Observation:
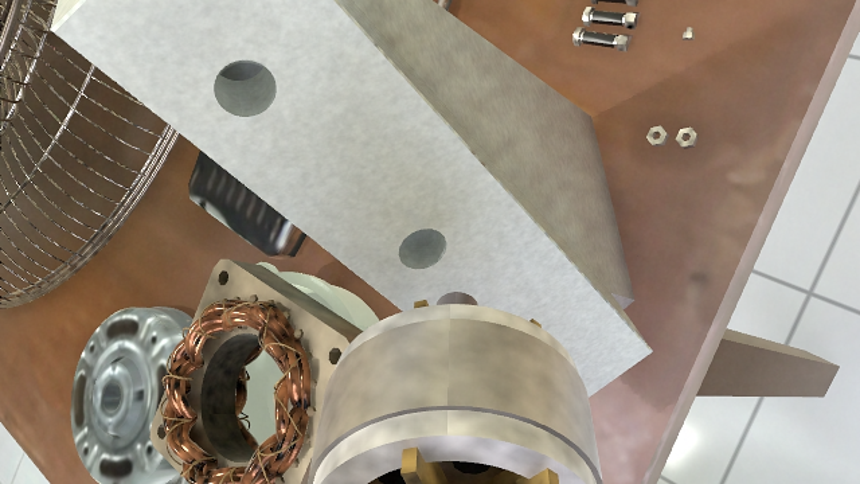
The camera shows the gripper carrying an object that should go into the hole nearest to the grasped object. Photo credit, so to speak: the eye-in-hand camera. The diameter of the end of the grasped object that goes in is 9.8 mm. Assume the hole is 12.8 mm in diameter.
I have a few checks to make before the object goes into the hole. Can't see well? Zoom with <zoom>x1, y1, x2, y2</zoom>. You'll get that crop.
<zoom>380, 140, 650, 410</zoom>
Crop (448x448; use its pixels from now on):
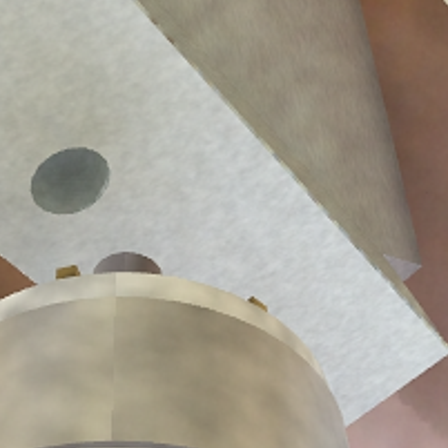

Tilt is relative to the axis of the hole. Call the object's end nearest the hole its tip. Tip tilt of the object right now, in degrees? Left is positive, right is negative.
-17.0°

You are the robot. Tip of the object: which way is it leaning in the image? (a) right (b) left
a

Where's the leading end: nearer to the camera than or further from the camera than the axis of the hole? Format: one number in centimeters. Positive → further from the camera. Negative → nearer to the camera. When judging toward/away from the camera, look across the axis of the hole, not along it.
-0.2

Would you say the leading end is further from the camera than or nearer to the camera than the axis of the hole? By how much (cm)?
Nearer, 0.2 cm

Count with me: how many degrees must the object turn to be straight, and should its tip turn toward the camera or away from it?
6.2 degrees, toward the camera.

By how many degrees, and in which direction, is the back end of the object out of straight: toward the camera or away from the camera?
6.2°, toward the camera

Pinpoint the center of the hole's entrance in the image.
(70, 181)

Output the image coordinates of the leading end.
(127, 279)

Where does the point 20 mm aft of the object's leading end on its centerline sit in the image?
(125, 384)

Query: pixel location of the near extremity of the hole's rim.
(56, 152)

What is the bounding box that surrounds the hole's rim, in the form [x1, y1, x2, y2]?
[30, 147, 110, 214]

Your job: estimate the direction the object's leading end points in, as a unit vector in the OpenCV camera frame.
[0.04, -0.60, 0.80]

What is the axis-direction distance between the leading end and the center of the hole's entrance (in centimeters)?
2.7 cm

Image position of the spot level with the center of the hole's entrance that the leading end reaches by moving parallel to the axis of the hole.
(74, 167)

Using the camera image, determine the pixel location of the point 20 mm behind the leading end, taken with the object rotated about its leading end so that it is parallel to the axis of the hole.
(174, 380)
